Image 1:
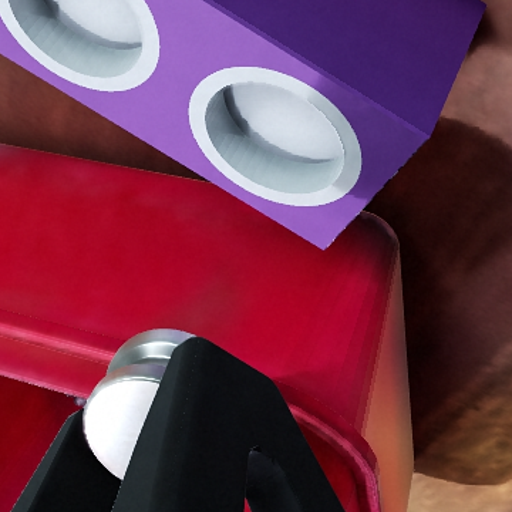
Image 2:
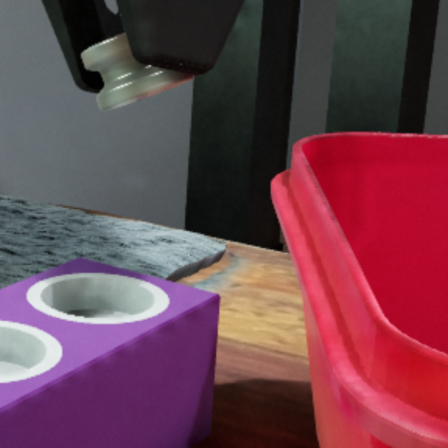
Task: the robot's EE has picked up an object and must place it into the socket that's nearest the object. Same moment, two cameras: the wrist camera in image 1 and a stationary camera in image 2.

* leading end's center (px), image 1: (176, 385)
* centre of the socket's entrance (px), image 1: (273, 140)
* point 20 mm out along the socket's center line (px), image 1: (215, 245)
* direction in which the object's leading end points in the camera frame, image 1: [0.23, -0.46, 0.86]
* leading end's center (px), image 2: (147, 95)
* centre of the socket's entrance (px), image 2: (97, 296)
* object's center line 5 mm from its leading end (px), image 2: (137, 68)
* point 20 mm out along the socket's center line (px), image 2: (101, 191)
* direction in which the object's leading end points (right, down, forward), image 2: [0.34, 0.94, 0.04]
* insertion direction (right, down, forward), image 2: [-0.01, 0.95, 0.30]
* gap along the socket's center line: 0.037 m
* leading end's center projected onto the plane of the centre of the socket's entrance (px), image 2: (137, 297)
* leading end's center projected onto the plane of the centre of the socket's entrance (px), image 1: (285, 177)

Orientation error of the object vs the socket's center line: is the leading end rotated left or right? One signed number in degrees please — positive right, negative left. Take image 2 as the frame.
22

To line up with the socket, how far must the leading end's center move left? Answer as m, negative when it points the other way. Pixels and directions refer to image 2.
0.007

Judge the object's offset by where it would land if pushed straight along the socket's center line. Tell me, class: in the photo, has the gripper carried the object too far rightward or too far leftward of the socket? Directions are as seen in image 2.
It has carried it too far rightward.

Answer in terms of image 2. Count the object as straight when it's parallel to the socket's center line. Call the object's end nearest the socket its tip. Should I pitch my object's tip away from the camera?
Yes.

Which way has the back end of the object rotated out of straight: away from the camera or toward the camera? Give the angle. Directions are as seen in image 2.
Away from the camera, 13°

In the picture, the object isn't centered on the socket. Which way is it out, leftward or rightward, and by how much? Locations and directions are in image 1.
Rightward, 4 mm

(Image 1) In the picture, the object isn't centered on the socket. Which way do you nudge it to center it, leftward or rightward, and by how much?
Leftward, 4 mm
